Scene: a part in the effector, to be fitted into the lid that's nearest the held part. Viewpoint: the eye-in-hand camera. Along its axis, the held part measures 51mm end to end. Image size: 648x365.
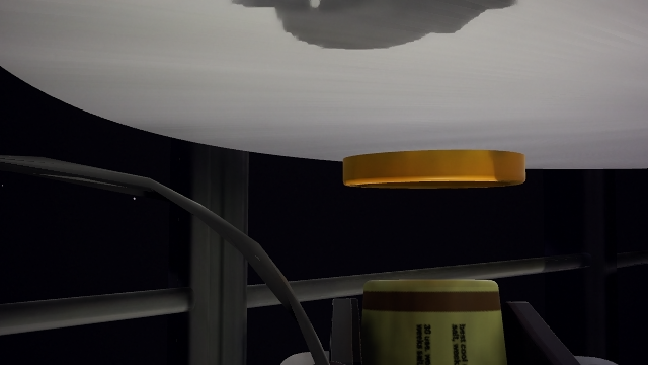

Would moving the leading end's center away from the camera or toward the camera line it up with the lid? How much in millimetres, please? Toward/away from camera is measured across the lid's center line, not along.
Unclear from this view: probably between 22.0 mm toward and 4.0 mm away. I'd look again from closer, or from another side.
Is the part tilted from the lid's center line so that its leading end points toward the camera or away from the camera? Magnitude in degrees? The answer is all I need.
7° away
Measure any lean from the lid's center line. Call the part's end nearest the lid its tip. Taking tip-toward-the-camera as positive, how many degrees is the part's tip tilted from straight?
-7 degrees
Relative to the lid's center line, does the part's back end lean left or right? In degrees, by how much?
2° right
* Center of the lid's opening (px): (431, 184)
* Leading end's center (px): (429, 280)
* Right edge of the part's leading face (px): (497, 279)
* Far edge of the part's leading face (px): (429, 280)
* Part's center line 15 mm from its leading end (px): (431, 334)
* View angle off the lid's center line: 87°
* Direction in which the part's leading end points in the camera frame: [0.00, -0.98, 0.18]
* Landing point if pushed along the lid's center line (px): (428, 184)
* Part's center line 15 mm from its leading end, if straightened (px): (429, 333)
